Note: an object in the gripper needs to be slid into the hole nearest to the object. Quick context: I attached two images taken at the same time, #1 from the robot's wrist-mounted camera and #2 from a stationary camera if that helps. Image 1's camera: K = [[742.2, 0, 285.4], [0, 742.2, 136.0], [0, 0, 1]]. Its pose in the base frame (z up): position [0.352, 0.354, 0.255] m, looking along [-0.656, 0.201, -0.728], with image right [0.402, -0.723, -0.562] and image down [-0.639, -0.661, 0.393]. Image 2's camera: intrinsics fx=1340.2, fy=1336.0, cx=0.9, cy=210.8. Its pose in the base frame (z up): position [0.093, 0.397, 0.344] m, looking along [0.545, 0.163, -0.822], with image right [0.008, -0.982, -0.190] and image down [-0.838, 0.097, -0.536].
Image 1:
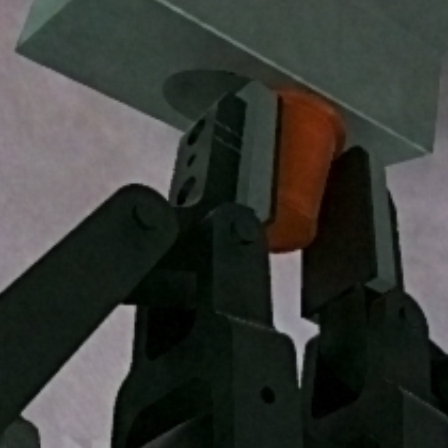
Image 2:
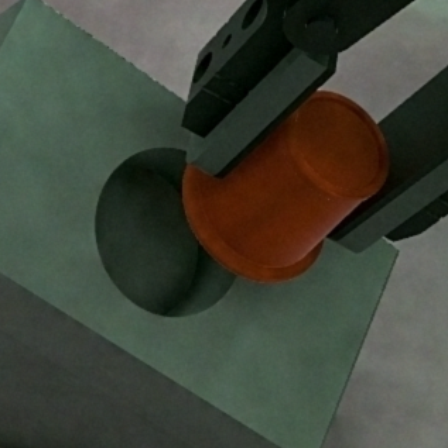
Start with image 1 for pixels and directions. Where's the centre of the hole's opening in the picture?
[226, 103]
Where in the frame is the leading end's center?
[282, 130]
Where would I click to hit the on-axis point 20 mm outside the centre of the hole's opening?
[209, 176]
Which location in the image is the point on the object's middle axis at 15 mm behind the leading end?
[275, 178]
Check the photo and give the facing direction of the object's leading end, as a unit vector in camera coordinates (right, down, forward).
[0.11, -0.76, 0.64]
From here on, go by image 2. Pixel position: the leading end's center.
[251, 209]
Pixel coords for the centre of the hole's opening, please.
[171, 231]
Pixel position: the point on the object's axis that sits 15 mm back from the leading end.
[295, 176]
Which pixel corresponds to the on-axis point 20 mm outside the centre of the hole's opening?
[229, 216]
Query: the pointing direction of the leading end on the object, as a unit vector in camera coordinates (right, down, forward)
[-0.38, 0.41, 0.83]
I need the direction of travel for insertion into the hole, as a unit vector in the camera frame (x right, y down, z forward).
[-0.40, 0.15, 0.91]
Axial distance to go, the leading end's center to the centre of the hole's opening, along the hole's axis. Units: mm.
5.4 mm
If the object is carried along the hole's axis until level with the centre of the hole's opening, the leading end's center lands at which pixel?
[235, 213]
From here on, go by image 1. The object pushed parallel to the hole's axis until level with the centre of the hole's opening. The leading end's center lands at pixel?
[286, 110]
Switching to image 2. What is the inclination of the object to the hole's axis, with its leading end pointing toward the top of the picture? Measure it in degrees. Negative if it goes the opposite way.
-15
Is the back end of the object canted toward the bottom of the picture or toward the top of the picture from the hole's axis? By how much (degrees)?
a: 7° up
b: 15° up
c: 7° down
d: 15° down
b
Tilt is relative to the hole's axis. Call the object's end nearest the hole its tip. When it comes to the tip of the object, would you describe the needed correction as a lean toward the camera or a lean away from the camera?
Away
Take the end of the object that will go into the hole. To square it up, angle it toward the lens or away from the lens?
Away from the lens
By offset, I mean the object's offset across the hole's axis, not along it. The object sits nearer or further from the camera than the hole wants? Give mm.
Further, 15.3 mm.
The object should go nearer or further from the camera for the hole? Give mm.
Nearer, 15.3 mm.
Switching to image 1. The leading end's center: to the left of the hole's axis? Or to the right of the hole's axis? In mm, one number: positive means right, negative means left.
+14.9
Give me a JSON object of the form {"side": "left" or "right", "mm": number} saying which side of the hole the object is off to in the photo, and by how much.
{"side": "right", "mm": 14.9}
